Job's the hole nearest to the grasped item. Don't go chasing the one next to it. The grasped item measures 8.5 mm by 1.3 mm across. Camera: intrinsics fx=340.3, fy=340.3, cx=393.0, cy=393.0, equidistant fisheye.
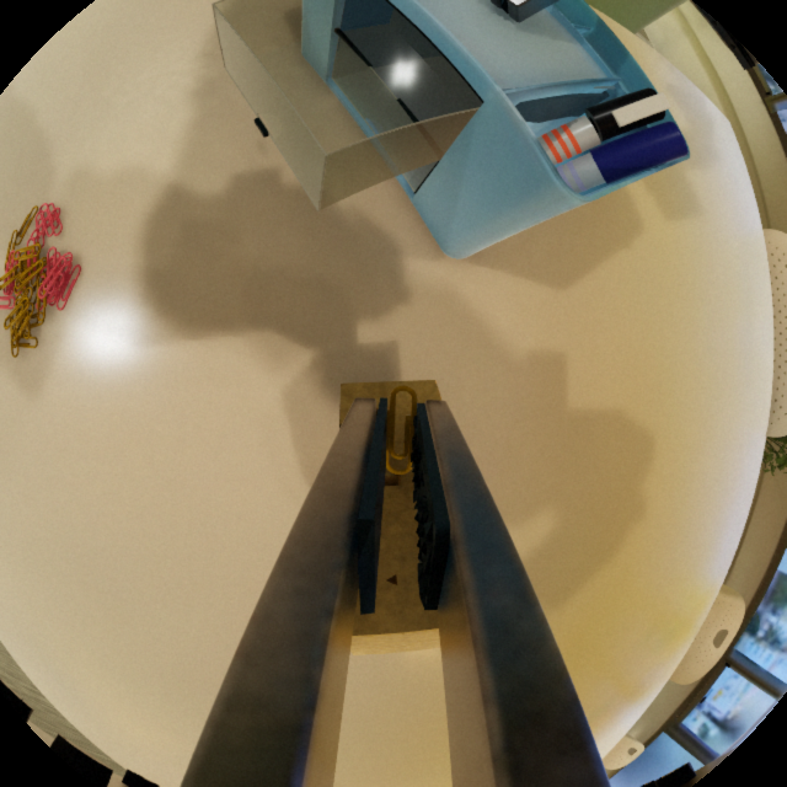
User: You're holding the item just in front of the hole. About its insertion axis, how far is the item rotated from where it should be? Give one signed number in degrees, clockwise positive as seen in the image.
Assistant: +16°
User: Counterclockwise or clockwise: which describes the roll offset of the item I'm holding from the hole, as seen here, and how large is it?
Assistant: Clockwise, 16°.
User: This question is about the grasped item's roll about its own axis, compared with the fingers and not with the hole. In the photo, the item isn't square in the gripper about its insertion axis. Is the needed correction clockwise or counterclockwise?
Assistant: Counterclockwise
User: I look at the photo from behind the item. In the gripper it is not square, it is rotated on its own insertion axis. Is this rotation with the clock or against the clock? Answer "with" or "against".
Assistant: with
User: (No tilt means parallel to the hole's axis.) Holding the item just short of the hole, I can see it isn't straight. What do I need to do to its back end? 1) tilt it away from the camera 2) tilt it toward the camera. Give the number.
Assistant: 2
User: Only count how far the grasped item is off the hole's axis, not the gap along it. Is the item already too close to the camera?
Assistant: No
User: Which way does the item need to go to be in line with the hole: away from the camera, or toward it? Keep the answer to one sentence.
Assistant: It needs to go toward the camera.
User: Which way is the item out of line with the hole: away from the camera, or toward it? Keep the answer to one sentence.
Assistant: It is out of line away from the camera.
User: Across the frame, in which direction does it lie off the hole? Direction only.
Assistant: right
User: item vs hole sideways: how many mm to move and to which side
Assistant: 4 mm, left
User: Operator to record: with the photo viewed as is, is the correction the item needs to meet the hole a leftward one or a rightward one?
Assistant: Leftward
